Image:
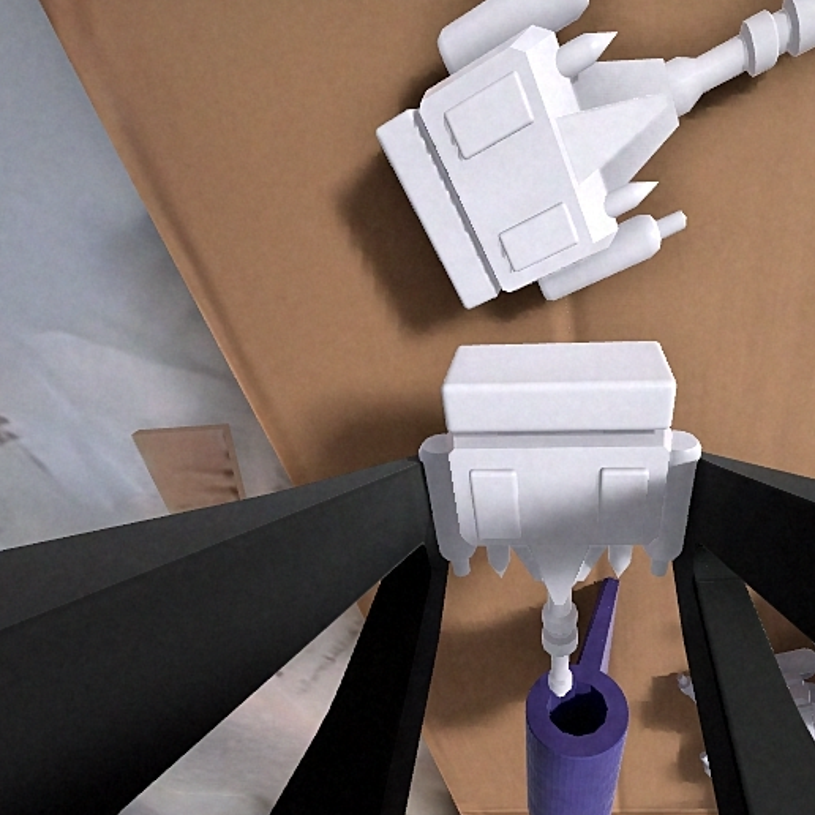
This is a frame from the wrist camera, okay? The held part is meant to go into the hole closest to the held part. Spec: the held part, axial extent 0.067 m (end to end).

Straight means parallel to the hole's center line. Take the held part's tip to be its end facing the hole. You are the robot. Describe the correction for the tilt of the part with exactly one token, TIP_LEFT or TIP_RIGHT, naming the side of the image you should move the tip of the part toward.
TIP_LEFT

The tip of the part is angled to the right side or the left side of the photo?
It is angled to the right side.

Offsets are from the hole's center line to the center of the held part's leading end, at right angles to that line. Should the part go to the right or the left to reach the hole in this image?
The right

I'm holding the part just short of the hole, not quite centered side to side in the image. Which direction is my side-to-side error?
Leftward.
